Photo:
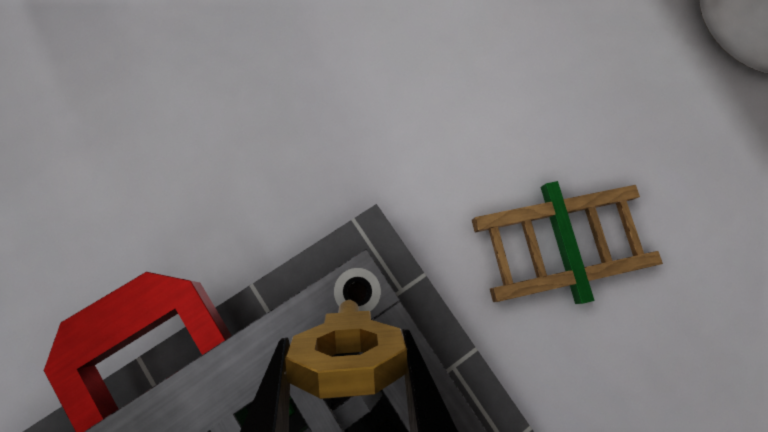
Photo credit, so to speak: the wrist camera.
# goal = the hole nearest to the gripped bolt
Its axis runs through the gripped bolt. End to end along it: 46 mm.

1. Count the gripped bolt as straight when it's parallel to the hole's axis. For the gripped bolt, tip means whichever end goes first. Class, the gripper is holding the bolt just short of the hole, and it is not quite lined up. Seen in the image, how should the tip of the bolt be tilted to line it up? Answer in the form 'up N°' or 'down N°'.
down 20°
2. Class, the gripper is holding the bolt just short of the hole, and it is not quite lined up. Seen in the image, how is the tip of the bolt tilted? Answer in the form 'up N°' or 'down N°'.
up 20°
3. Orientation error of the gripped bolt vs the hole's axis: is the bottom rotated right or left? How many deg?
1° right
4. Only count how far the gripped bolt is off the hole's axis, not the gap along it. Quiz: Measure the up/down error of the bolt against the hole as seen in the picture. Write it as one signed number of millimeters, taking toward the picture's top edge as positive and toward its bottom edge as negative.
-4.5 mm
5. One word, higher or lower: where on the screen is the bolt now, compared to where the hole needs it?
lower
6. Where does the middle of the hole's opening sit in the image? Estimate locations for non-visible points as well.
(357, 291)
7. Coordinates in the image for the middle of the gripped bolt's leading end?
(349, 305)
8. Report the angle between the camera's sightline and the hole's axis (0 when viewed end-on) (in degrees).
3
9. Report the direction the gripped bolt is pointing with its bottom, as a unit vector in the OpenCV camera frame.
[-0.07, -0.14, 0.99]
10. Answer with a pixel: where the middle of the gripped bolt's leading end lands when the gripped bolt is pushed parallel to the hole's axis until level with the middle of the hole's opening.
(348, 305)
